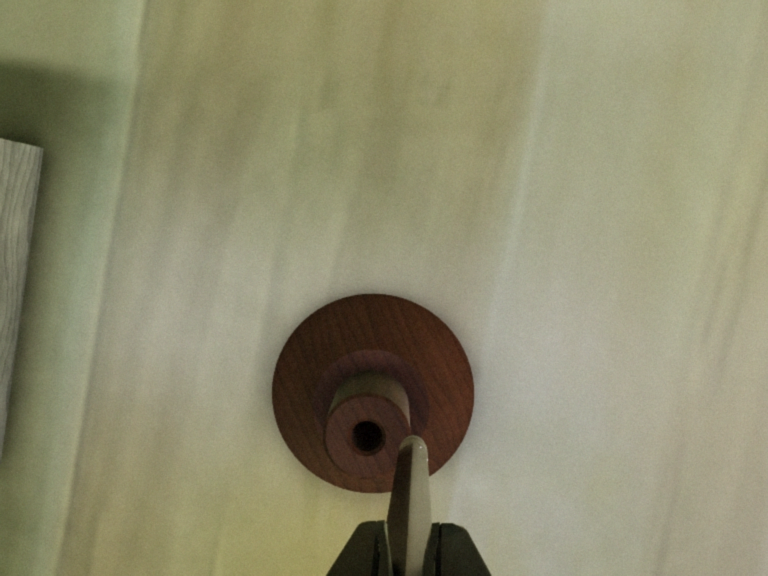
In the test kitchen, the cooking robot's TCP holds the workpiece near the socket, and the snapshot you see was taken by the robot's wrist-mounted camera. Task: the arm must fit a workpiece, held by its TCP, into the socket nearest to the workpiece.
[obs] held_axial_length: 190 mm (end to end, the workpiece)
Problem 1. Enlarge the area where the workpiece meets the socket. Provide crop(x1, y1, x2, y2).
crop(330, 330, 540, 540)
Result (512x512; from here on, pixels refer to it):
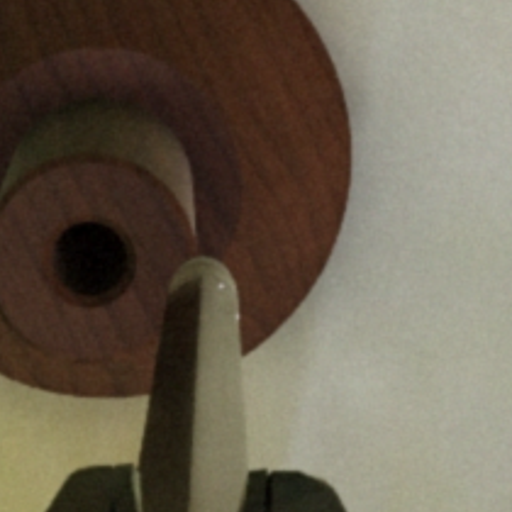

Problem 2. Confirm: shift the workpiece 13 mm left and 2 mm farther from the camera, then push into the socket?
No. Swing the workpiece's tail end 7.6° farther from the camera, pivoting on its leading end. Then make that move, and push it straight in.
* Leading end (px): [203, 285]
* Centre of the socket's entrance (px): [89, 261]
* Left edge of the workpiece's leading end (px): [173, 284]
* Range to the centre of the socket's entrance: 23.1 cm
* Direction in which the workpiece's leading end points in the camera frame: [0.04, 0.06, 1.00]
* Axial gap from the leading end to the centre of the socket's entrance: 17 mm
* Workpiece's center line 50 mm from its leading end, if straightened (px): [215, 451]
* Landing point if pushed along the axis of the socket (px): [200, 247]
